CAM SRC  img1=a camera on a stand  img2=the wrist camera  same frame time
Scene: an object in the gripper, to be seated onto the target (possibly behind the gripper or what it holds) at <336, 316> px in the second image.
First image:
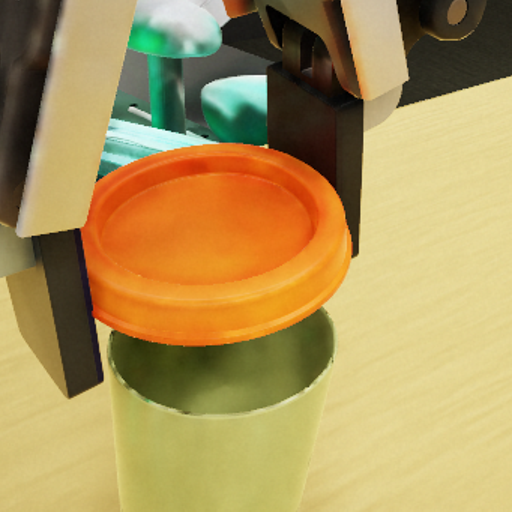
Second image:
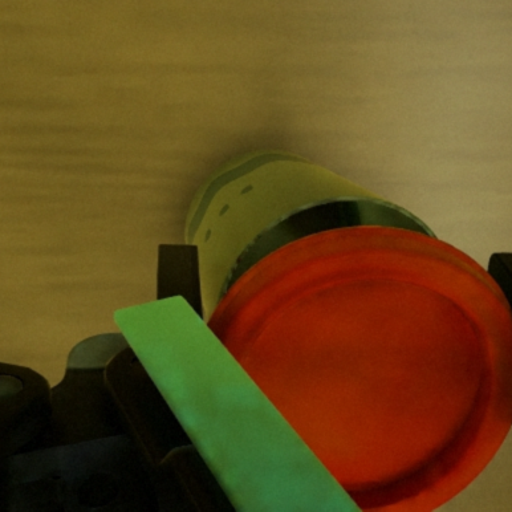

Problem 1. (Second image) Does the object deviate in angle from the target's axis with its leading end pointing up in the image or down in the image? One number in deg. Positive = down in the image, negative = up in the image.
-4

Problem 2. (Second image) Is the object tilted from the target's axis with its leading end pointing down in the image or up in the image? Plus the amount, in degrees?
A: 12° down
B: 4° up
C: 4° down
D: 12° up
B

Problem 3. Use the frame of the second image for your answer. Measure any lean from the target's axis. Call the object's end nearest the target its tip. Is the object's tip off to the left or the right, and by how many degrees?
The right, 4°

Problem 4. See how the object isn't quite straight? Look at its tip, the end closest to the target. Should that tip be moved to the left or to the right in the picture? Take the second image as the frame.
Left

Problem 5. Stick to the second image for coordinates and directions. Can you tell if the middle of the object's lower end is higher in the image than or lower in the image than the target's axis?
lower

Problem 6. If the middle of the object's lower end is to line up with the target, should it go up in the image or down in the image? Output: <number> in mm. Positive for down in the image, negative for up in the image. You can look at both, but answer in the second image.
-1

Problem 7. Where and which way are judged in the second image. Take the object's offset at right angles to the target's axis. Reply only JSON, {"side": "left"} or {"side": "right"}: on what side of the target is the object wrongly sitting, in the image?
{"side": "left"}
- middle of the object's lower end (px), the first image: (211, 247)
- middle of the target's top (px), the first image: (224, 336)
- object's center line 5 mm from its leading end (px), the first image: (210, 224)
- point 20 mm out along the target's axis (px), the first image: (222, 246)
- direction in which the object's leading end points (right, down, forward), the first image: [0.00, 0.87, 0.50]
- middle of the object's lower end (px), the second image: (354, 375)
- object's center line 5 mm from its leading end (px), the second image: (361, 391)
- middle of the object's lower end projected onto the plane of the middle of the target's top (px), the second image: (320, 323)
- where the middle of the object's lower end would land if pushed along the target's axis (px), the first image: (214, 345)

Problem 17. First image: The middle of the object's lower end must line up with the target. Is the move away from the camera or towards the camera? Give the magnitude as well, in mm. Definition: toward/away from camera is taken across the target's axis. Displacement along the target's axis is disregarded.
away, 3 mm
